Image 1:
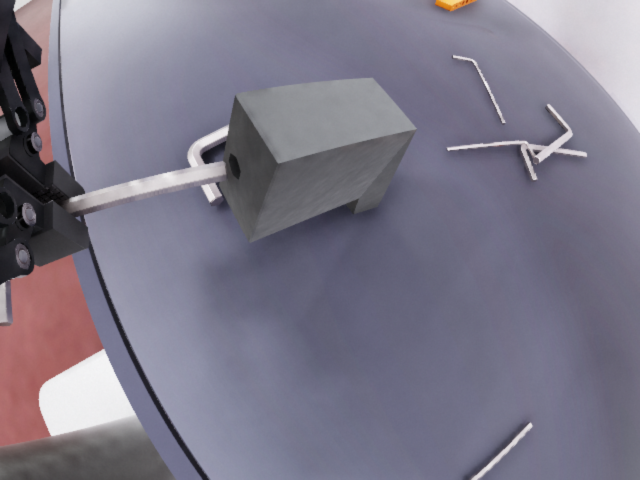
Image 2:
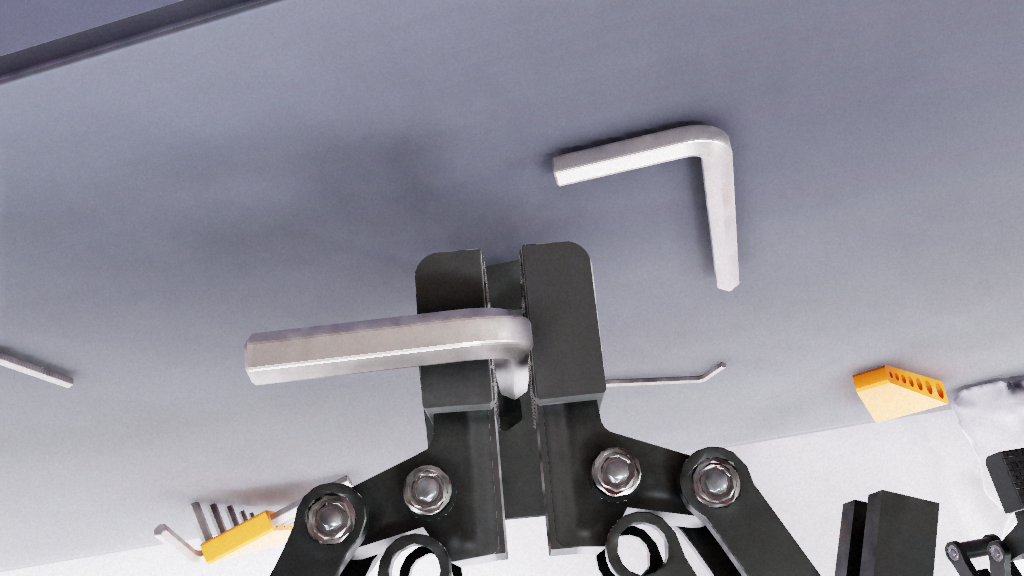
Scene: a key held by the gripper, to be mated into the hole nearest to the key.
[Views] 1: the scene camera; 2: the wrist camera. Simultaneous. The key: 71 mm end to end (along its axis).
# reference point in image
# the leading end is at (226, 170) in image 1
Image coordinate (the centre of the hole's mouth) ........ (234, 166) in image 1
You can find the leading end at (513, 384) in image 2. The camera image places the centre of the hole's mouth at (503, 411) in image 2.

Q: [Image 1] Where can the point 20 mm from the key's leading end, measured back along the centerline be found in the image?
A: (154, 186)
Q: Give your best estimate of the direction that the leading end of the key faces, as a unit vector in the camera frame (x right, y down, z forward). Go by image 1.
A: [0.90, -0.23, 0.36]
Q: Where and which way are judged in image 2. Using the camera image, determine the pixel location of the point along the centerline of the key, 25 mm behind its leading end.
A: (512, 371)
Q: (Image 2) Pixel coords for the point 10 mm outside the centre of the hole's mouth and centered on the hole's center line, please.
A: (491, 415)
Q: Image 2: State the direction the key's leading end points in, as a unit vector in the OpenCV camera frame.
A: [0.01, 0.19, 0.98]
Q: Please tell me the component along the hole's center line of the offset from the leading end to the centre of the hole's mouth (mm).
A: 0.8
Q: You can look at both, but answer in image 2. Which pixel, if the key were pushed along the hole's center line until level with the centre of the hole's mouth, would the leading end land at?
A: (514, 384)
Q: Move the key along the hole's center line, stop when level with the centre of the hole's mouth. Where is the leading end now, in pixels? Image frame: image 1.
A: (228, 169)
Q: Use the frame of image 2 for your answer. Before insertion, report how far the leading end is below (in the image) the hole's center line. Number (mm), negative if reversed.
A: -4.8
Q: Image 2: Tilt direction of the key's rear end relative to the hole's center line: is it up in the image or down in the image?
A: up
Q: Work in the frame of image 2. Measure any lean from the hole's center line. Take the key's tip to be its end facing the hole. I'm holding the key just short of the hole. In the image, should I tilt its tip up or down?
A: Up
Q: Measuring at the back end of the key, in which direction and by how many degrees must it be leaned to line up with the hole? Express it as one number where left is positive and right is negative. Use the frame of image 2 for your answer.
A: +10°
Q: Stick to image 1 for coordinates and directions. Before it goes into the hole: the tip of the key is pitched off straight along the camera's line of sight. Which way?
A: Toward the lens
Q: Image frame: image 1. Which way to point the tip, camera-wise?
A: Away from the camera.
